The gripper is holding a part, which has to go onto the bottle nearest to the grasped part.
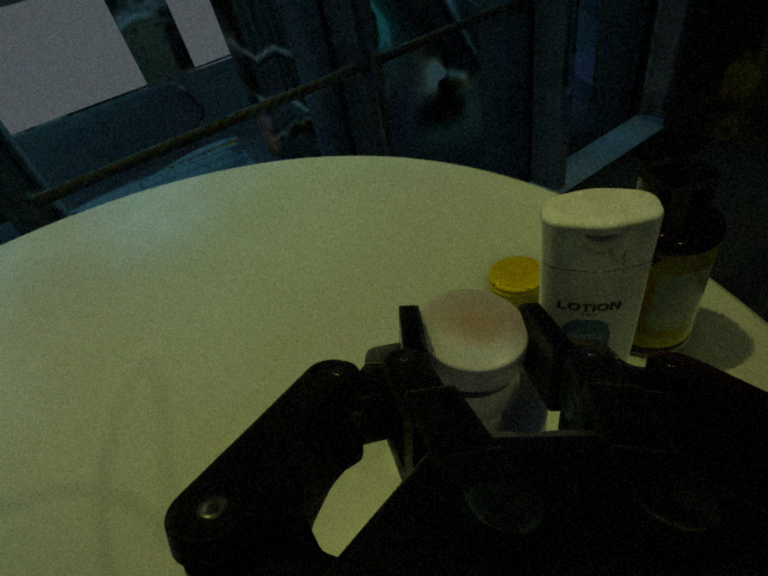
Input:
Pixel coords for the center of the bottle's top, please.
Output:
(471, 359)
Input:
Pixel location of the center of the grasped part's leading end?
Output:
(469, 347)
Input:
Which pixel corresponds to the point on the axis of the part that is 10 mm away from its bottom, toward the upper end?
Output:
(471, 329)
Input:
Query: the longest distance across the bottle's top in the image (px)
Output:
92 px
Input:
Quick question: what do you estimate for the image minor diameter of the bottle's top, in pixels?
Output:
71 px
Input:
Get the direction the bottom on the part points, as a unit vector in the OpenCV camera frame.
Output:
[0.04, 0.74, 0.68]
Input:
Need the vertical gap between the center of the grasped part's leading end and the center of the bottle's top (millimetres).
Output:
7 mm
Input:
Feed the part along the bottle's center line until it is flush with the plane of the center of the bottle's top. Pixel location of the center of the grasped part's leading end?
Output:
(470, 359)
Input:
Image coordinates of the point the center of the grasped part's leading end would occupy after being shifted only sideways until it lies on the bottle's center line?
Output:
(470, 347)
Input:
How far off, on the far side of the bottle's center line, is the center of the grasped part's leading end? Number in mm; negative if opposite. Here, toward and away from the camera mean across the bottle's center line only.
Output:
0
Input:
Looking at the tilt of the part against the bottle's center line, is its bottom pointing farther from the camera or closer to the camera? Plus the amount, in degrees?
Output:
farther, 1°
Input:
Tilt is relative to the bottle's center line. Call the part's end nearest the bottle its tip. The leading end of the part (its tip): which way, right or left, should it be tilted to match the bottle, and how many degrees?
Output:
Right, 9°
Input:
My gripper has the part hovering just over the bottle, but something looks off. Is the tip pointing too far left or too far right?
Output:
Too far left.
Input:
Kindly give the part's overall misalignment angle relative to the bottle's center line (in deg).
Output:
9°
